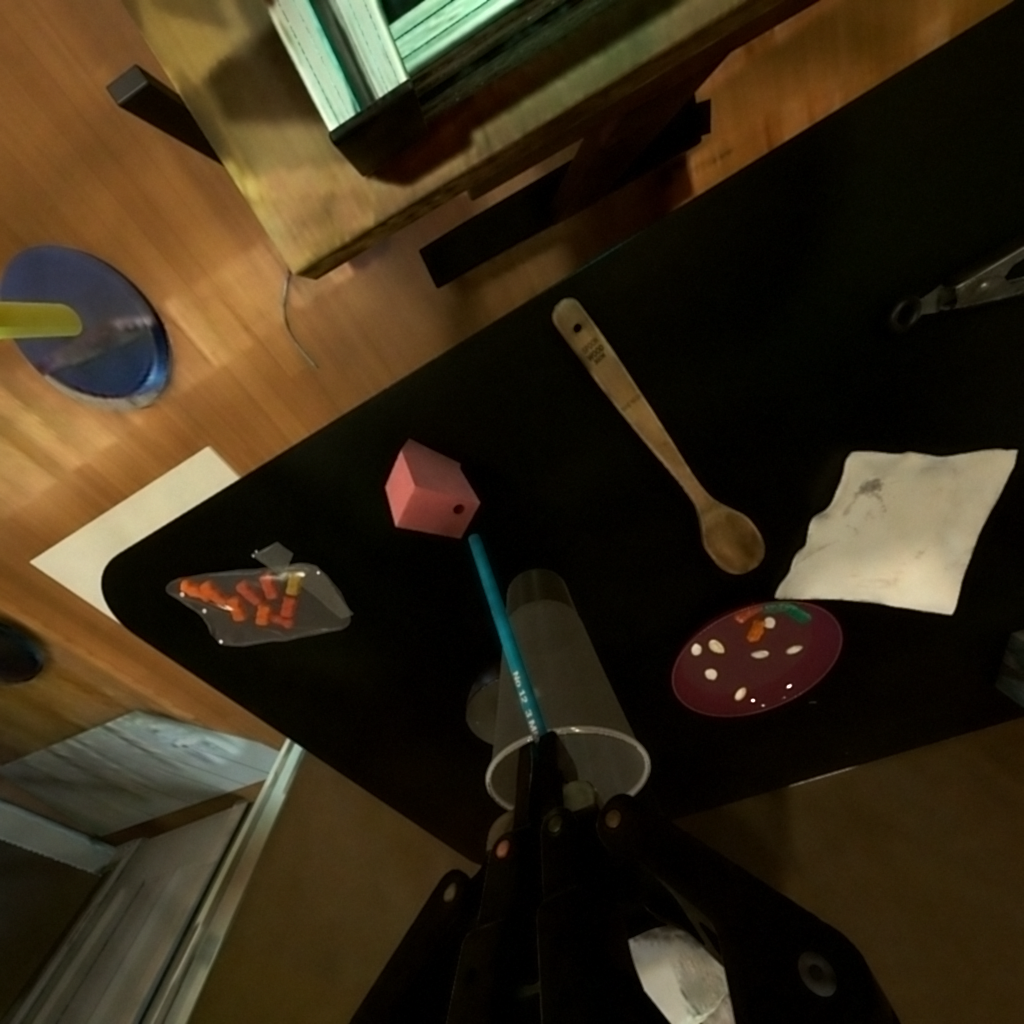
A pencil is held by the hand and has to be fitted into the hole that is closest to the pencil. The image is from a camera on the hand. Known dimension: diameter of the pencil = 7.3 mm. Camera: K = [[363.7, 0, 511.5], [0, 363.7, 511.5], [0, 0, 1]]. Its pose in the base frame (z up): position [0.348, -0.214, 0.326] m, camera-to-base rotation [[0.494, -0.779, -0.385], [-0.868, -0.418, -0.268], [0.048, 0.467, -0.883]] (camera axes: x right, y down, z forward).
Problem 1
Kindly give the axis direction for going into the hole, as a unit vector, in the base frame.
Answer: [-0.03, 0.38, -0.92]

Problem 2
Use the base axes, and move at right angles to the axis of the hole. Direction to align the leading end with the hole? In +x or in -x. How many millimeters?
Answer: 0.7 mm +x

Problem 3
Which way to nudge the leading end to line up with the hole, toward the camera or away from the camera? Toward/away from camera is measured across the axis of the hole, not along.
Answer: toward

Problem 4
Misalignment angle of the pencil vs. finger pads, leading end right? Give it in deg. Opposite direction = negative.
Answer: 0

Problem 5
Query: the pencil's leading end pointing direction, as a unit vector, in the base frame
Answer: [0.15, 0.41, -0.90]

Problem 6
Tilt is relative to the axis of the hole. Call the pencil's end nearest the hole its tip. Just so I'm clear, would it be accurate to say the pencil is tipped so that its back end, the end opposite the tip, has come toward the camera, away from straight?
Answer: No

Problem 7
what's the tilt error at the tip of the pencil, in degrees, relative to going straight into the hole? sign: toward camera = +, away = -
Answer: +8°

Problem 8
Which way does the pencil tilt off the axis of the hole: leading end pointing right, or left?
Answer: right
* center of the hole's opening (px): (459, 509)
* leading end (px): (473, 537)
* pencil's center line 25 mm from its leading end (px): (484, 568)
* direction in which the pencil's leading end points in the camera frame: [-0.32, -0.71, 0.63]
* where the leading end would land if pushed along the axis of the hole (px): (460, 510)
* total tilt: 11°
